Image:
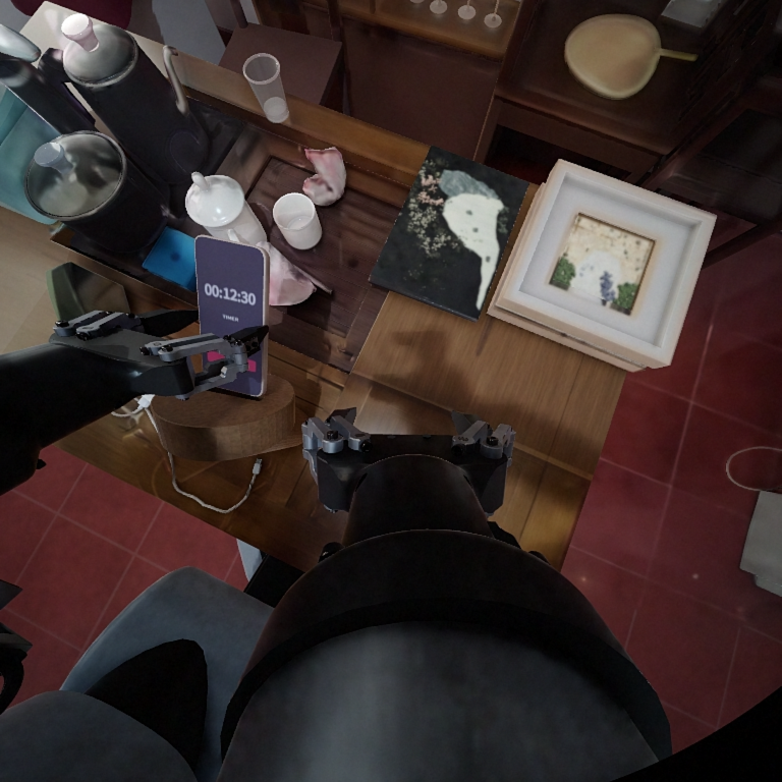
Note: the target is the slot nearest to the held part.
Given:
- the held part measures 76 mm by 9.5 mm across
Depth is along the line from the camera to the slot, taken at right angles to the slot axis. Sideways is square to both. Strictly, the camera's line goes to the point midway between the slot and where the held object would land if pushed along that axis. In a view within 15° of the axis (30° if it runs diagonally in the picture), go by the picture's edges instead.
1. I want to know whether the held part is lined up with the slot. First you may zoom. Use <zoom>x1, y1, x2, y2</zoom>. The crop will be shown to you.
<zoom>110, 230, 350, 470</zoom>
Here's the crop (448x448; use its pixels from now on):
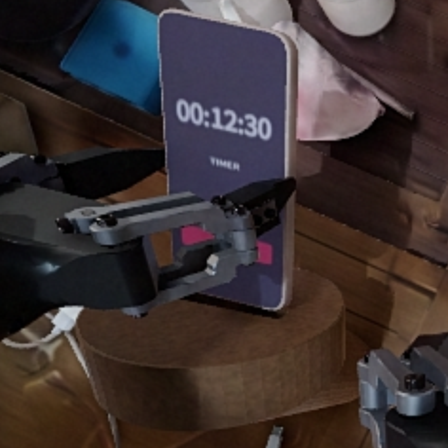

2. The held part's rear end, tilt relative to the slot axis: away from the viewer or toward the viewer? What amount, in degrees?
3.4° away

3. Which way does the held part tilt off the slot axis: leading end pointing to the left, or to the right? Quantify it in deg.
4.4° left

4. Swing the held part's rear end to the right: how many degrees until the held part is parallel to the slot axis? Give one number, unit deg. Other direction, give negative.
-4.4

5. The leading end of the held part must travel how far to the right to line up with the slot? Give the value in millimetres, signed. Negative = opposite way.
-3.9

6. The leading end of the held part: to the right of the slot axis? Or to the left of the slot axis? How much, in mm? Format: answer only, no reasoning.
3.9 mm right

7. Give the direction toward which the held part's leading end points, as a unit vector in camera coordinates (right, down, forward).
[-0.20, 0.92, 0.34]

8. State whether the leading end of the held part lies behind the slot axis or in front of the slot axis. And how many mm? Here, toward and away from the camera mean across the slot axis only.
Hard to tell from this view: probably between 12.0 mm in front and 0.0 mm. I'd look again from closer, or from another side.

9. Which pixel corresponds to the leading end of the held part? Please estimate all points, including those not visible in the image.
[233, 299]

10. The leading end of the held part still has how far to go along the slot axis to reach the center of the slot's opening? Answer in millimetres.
3.8 mm

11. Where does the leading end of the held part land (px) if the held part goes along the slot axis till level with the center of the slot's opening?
[234, 304]

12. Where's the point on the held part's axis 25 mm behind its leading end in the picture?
[232, 263]

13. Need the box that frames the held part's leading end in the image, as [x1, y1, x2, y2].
[182, 286, 284, 313]

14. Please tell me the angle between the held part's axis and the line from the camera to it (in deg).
67.1

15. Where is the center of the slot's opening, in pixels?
[226, 303]

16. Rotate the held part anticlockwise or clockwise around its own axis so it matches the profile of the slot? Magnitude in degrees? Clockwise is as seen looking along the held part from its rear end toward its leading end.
1.4° anticlockwise

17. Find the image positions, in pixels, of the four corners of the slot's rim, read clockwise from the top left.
[161, 295], [176, 287], [290, 311], [279, 319]
